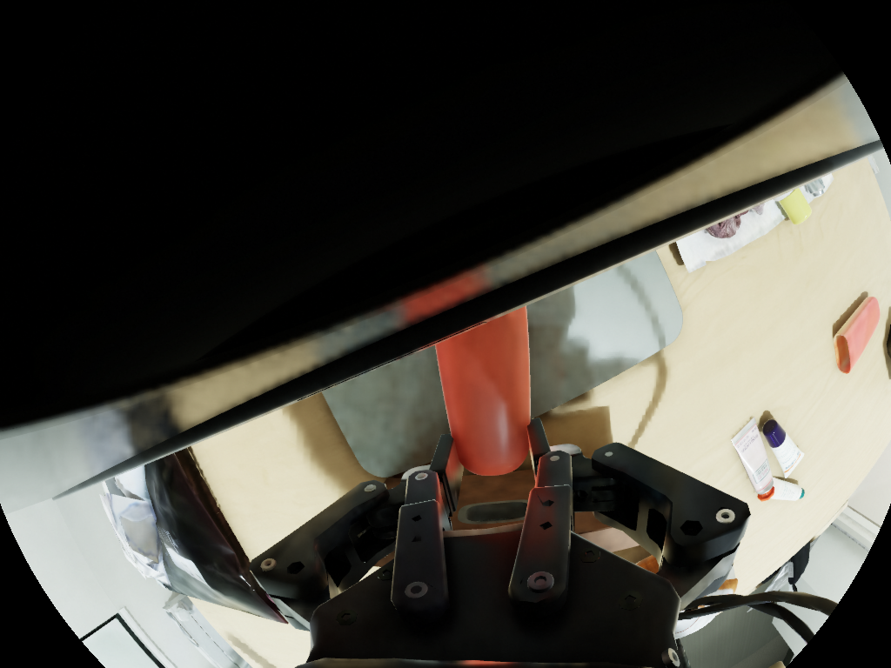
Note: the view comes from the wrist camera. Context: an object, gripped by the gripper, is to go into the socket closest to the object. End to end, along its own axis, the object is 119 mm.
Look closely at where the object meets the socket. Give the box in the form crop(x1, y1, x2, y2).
crop(380, 250, 660, 530)
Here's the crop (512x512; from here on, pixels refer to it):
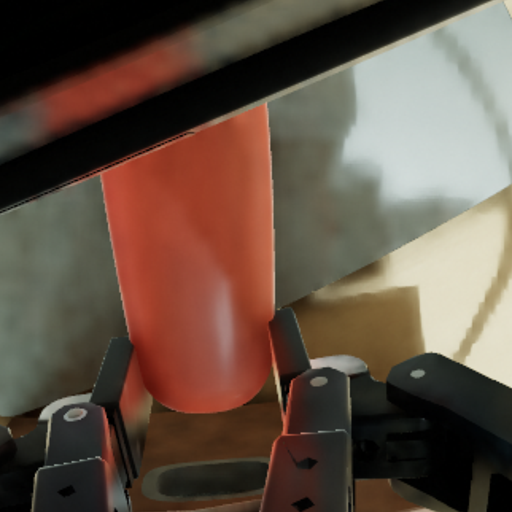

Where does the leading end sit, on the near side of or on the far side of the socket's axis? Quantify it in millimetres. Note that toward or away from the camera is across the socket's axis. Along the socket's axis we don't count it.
near side, 8.5 mm

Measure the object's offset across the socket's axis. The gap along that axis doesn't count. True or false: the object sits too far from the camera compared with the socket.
False

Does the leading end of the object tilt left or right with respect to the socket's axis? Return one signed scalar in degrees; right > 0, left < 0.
-1

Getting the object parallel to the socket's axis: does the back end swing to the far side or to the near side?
far side

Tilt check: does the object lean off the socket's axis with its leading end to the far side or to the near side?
far side

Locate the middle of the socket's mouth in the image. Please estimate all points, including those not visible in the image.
[215, 478]

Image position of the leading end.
[208, 406]

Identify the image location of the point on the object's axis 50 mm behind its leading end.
[193, 230]

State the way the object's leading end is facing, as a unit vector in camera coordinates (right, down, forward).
[0.12, 0.99, 0.09]

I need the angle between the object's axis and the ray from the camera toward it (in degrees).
60°

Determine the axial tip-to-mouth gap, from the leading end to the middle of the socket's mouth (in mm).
29.8 mm

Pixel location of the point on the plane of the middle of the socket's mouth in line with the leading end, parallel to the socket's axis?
[216, 494]

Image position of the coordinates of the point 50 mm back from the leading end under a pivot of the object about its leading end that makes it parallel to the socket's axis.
[189, 228]
